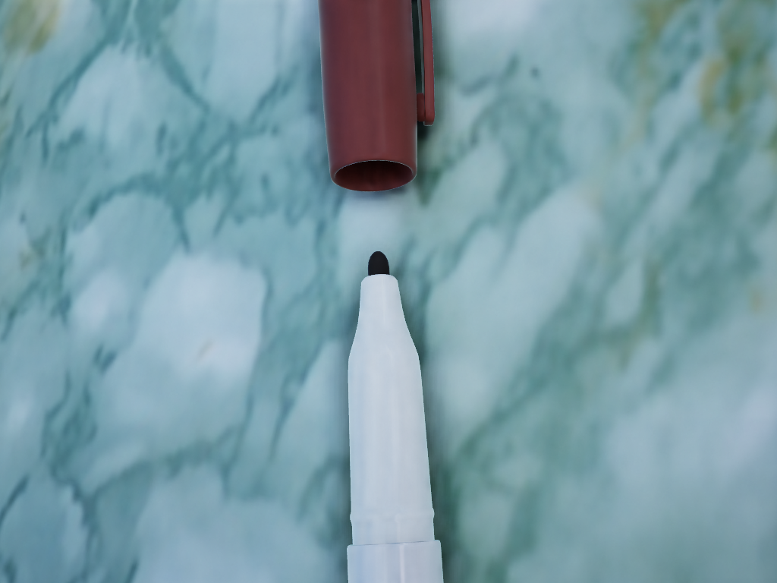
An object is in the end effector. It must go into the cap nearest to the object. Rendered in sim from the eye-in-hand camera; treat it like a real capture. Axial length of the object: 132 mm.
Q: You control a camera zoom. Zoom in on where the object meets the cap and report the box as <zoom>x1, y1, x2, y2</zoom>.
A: <zoom>150, 80, 610, 540</zoom>
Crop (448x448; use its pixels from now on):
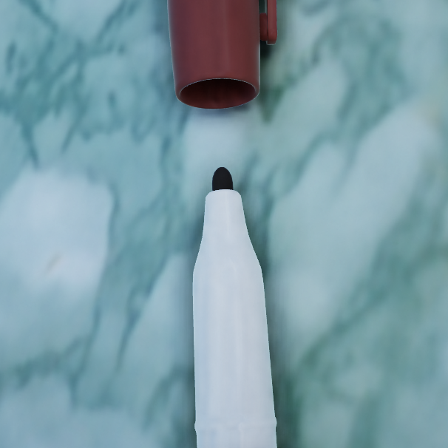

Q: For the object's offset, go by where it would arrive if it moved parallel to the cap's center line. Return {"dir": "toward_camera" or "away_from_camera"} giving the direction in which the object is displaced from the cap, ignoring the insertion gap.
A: {"dir": "toward_camera"}

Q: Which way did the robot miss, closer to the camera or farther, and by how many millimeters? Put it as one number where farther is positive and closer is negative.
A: -2.1 mm

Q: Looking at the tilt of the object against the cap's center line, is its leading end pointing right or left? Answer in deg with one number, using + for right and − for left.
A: 0

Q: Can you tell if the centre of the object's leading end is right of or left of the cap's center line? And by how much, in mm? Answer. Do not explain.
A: 0.0 mm

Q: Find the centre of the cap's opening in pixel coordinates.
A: (217, 94)

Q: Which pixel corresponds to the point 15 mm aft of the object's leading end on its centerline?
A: (228, 291)

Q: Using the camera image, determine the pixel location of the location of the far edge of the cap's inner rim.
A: (218, 107)

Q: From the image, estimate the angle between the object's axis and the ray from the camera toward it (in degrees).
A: 72

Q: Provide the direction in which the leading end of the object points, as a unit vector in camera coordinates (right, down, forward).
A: [-0.06, -0.96, 0.26]

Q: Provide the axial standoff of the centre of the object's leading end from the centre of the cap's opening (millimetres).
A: 10.2

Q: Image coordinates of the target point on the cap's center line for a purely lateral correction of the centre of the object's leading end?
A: (222, 172)

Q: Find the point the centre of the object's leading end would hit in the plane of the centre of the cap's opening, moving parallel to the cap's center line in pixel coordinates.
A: (217, 87)

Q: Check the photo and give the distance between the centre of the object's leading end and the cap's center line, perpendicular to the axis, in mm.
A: 2.1
